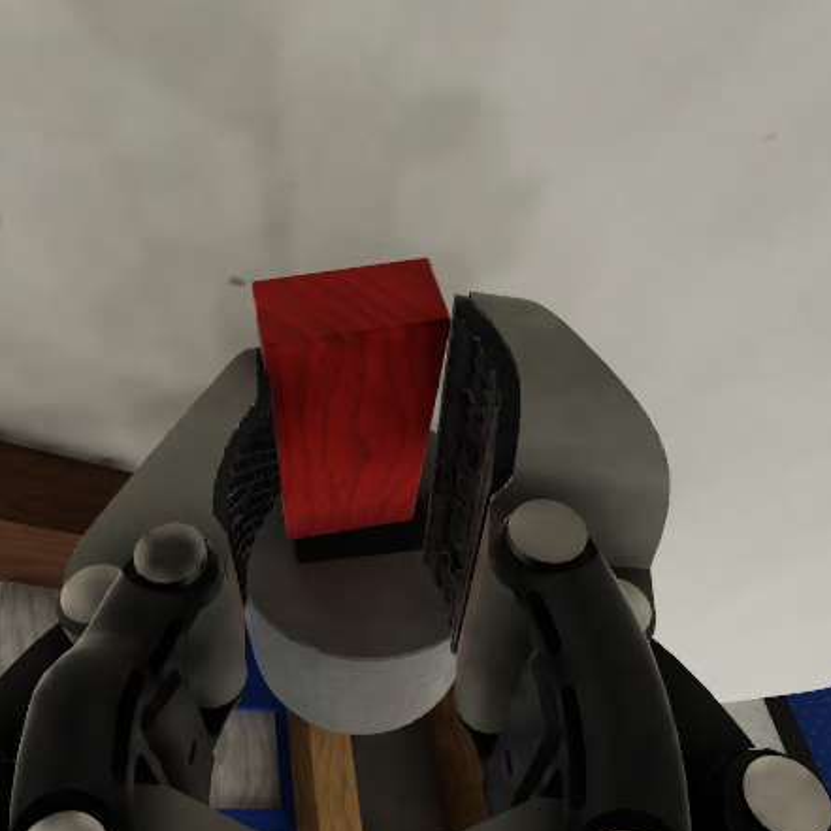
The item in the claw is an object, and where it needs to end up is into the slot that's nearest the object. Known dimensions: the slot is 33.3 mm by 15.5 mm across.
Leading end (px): (349, 521)
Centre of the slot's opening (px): (365, 524)
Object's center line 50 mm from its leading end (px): (349, 376)
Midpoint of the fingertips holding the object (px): (357, 371)
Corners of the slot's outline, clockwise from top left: (288, 502), (432, 487), (446, 547), (295, 564)
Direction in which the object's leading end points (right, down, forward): [0.02, 0.56, 0.83]
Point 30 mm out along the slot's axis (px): (371, 450)
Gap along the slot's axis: 2.0 mm
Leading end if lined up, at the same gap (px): (366, 520)
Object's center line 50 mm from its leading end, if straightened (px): (354, 379)
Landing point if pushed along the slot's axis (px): (348, 525)
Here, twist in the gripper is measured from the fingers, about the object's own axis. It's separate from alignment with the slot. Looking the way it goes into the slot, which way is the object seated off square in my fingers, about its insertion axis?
Counterclockwise
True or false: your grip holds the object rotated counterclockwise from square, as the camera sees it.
True
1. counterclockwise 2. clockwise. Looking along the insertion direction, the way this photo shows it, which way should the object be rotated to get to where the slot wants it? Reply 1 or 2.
2
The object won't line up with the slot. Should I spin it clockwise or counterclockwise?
Spin it 3.2° clockwise.
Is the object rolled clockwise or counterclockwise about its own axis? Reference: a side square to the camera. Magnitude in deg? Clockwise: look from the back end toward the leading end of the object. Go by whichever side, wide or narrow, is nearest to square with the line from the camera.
Counterclockwise, 10.9 deg
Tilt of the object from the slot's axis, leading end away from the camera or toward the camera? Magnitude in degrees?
Toward, 0.6 deg
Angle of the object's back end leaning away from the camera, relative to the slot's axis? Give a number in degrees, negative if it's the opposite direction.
0.6
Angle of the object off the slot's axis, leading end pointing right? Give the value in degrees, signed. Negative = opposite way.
1.0
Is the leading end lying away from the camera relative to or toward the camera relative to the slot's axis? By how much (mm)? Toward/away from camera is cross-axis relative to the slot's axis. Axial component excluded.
Toward, 0.5 mm
